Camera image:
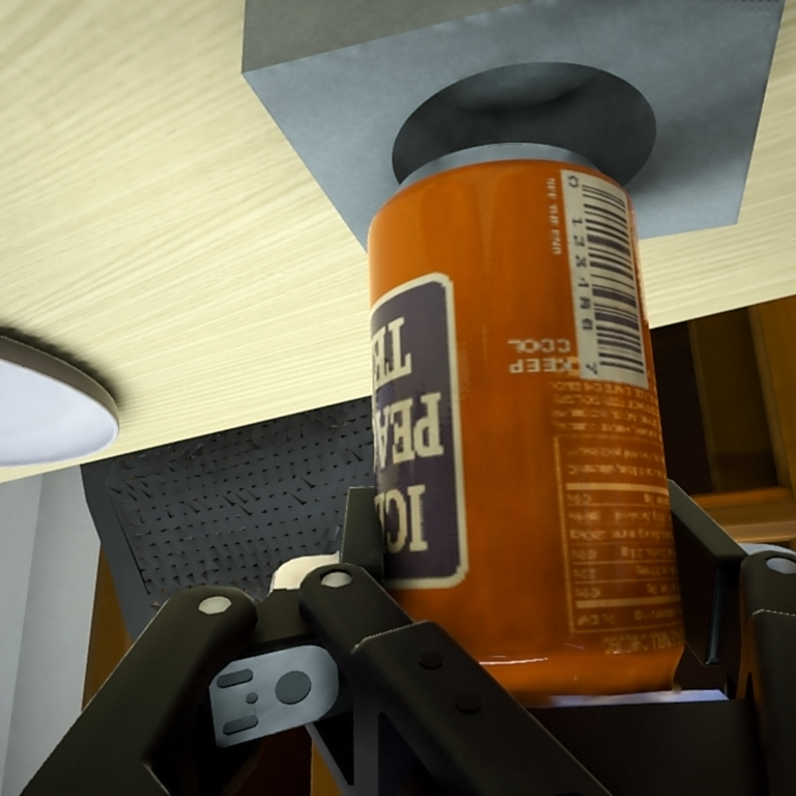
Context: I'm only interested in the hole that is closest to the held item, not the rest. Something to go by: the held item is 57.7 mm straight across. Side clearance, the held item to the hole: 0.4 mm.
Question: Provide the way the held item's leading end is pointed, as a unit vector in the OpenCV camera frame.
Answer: [-0.04, -0.97, 0.23]

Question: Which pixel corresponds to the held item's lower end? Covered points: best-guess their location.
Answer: (496, 199)

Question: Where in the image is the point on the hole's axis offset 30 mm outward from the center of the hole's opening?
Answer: (530, 275)

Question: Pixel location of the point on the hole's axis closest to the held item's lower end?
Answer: (524, 198)

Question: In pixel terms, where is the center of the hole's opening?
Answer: (521, 157)

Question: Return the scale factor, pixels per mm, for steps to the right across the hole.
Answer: 4.5

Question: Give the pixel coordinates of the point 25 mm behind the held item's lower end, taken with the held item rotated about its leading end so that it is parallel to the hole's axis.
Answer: (503, 301)

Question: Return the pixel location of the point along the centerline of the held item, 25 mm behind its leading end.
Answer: (503, 305)

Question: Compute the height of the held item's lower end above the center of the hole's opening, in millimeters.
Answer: 10.8

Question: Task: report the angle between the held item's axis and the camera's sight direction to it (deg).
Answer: 63

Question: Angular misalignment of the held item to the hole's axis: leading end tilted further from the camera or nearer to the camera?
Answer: Nearer

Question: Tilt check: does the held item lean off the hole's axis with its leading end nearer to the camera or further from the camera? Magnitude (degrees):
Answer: 5 deg nearer

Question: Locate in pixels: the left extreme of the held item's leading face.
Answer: (391, 211)

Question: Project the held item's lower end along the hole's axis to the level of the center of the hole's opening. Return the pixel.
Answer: (493, 157)
